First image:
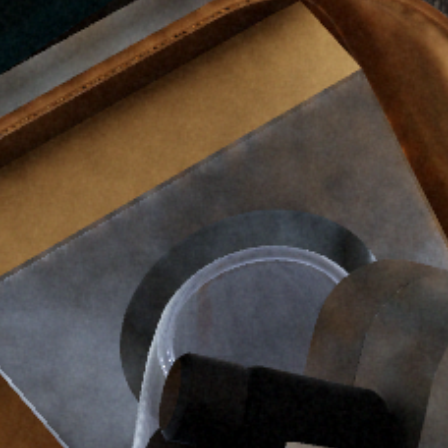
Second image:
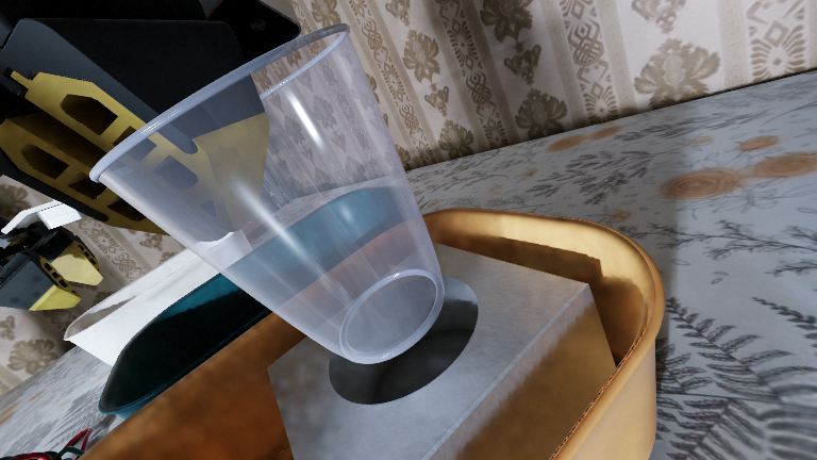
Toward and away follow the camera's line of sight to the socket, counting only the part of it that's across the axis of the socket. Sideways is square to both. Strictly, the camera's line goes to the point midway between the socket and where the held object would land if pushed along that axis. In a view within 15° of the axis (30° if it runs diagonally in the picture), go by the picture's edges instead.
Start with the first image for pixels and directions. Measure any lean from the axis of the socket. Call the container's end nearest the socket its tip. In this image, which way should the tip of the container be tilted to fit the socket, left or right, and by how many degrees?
Left, 4 degrees

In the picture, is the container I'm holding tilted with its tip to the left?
No

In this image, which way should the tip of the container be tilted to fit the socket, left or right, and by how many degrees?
Left, 4 degrees

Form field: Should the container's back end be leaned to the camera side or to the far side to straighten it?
The back end should be leaned 3° to the camera side.

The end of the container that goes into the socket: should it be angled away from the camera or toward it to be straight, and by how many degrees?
Away from the camera, 3°

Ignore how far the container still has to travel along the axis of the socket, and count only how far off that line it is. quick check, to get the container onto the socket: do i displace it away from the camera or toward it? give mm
away from the camera, 4.5 mm

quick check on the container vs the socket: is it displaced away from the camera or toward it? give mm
toward the camera, 4.5 mm

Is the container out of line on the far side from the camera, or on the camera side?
On the camera side, 4.5 mm.
